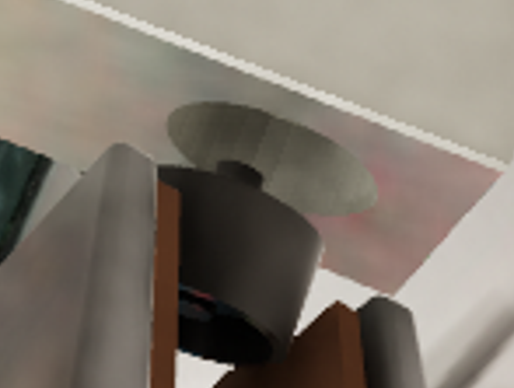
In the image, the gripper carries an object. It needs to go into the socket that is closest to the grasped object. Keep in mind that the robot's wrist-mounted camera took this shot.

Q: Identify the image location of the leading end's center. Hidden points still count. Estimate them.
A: [240, 172]
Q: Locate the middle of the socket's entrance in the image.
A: [269, 160]
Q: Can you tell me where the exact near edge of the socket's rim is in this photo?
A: [287, 118]
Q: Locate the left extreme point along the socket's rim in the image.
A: [166, 120]
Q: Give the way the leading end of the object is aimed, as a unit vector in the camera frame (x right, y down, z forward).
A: [0.38, -0.85, 0.35]
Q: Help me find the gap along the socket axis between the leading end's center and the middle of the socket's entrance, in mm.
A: 2.7
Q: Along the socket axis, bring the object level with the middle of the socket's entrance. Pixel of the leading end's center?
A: [251, 143]
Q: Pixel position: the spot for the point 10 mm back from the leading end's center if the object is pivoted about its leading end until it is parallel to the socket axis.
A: [195, 285]
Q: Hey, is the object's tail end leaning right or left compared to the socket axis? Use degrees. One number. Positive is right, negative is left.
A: 1
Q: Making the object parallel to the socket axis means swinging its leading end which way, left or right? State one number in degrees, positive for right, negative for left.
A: 1
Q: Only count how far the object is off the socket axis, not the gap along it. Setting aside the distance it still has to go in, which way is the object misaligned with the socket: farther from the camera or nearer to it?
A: Nearer
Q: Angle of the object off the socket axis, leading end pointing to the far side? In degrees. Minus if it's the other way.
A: 0
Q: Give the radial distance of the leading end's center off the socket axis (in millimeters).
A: 2.7
